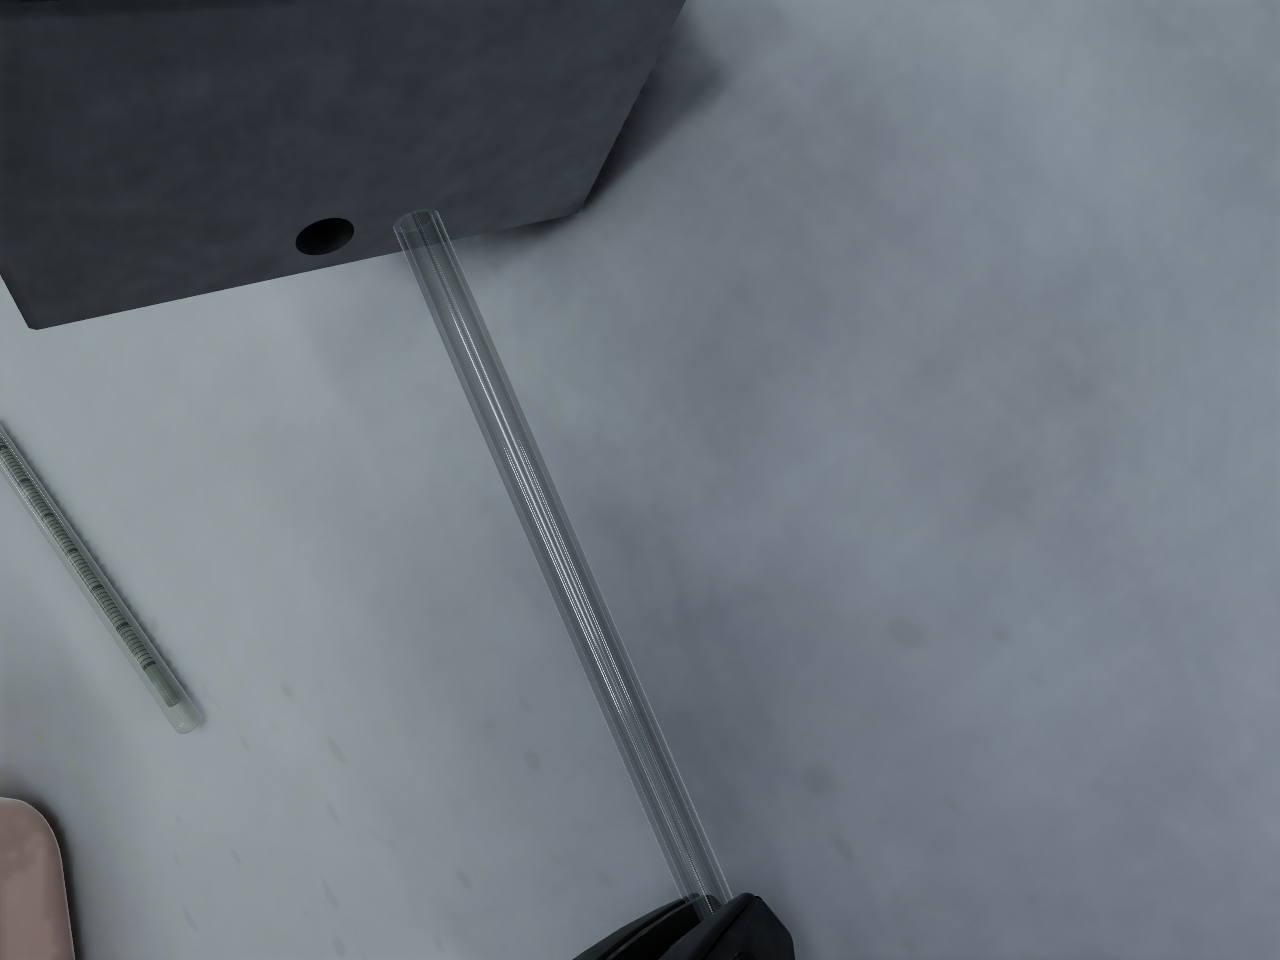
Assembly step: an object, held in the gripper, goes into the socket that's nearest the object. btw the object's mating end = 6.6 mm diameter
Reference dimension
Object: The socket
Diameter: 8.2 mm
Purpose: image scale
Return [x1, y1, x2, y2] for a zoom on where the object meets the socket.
[260, 60, 600, 400]
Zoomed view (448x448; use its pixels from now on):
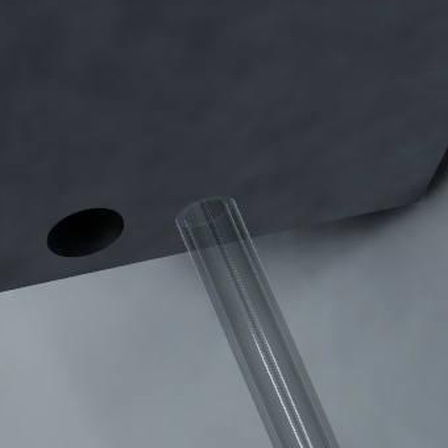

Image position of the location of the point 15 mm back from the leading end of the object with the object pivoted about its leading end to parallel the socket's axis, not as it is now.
(266, 330)

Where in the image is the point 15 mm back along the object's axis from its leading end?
(260, 340)

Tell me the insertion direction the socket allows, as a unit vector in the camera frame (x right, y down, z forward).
[-0.46, -0.87, 0.14]

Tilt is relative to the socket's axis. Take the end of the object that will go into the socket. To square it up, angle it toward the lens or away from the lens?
Away from the lens

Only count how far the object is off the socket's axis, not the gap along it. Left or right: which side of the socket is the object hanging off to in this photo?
right

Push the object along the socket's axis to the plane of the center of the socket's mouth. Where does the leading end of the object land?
(194, 190)

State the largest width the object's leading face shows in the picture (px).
62

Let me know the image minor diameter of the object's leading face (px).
26

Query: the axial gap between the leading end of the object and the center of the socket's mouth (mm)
3

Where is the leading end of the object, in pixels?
(205, 211)

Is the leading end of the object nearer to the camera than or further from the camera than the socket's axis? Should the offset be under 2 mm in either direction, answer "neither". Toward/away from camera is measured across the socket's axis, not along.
neither

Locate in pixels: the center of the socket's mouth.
(86, 233)

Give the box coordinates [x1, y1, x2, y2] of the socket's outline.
[46, 208, 124, 257]

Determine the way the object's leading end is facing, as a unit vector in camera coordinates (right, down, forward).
[-0.40, -0.92, 0.02]

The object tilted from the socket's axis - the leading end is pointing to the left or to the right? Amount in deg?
3 degrees right

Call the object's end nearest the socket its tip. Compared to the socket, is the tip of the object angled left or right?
Right.
